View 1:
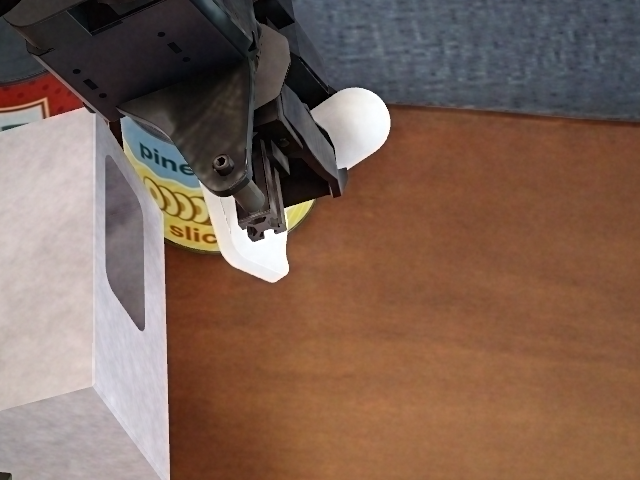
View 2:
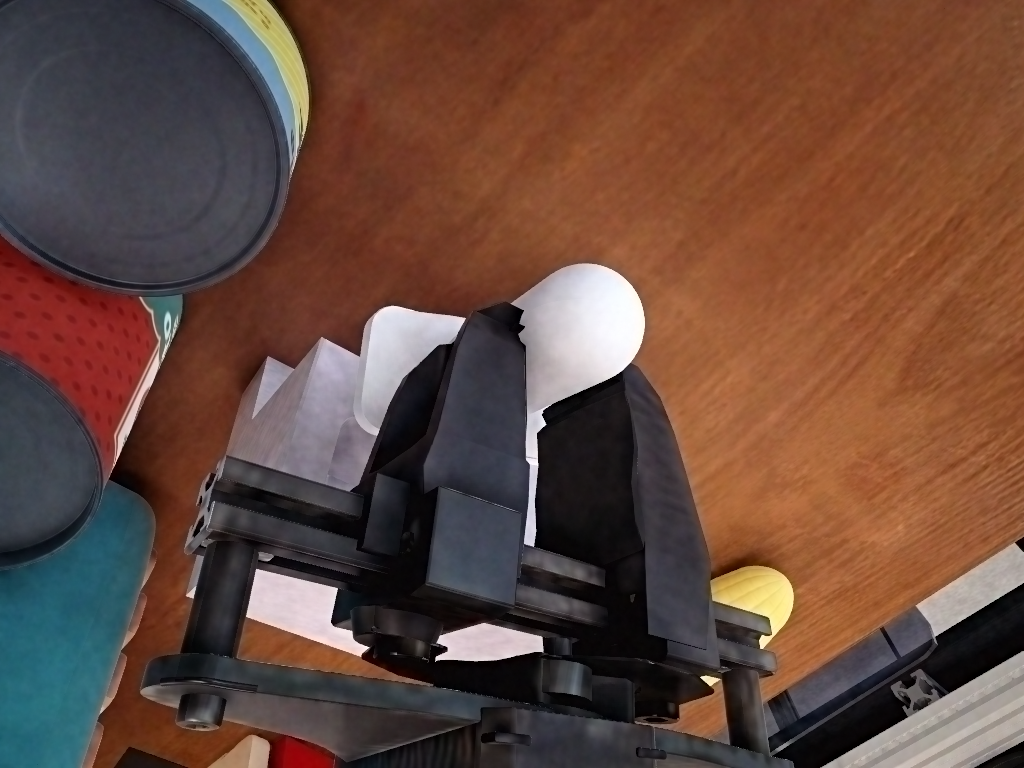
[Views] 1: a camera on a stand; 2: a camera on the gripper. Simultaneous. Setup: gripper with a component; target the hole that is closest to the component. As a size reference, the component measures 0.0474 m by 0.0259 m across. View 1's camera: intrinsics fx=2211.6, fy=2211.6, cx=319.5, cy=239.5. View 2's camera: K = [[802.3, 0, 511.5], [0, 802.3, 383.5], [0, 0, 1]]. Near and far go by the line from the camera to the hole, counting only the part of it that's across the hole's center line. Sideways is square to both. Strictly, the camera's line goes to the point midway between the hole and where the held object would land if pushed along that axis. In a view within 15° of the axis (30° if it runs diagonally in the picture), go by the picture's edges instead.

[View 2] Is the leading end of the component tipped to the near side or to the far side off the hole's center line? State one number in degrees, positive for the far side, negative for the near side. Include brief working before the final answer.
If it were straight, the component would be seen about 48° from end-on
It's seen about 28° from end-on
Its tail end leans 48 - 28 = 20° to the near side, so its leading end points to the far side
Answer: +20

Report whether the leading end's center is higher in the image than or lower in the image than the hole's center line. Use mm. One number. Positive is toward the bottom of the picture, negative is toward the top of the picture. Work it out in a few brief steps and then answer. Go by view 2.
Leading end at (465, 391), hole at (427, 500)
Gap along the axis ≈ 28.8 mm
Pushed straight in, it lands at (396, 452)
Its miss has a component of 56.9 px toward the top of the picture
Scale that way ≈ 4.31 px/mm
Offset = 56.9 / 4.31 = 13.2 mm
Answer: -13.2

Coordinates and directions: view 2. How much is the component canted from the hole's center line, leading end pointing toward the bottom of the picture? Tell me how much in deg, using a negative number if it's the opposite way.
-7

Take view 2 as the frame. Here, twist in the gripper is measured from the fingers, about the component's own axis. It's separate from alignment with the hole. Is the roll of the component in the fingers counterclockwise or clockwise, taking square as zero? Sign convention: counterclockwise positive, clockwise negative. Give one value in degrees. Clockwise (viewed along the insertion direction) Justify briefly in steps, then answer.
Across its leading end, its midline runs from (459, 452) to (471, 334)
Square in the fingers, that would run from (451, 450) to (478, 336)
So it's rolled about 8° counterclockwise
Answer: +8

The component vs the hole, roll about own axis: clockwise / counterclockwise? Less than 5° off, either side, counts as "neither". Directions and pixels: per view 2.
counterclockwise

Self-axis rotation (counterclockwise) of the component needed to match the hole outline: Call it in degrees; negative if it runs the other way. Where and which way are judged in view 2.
-13

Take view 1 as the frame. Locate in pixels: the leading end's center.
(230, 207)

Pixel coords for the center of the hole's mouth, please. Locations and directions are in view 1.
(125, 242)

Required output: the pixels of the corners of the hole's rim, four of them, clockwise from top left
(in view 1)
(105, 146), (143, 206), (145, 339), (105, 281)

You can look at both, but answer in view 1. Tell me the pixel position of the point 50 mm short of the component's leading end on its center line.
(365, 113)

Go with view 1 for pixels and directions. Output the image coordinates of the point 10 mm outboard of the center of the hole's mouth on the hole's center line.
(158, 232)

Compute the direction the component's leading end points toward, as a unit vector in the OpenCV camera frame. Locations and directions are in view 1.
[-0.76, 0.51, 0.41]

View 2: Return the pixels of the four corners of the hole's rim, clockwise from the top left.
(346, 408), (516, 491), (508, 592), (317, 511)

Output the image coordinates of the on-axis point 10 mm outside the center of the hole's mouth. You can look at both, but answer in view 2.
(451, 482)

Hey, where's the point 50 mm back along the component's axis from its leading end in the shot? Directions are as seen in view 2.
(599, 321)

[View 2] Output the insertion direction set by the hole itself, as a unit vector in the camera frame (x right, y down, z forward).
[-0.60, 0.50, 0.63]

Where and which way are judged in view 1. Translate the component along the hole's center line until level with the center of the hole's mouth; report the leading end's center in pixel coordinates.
(136, 233)
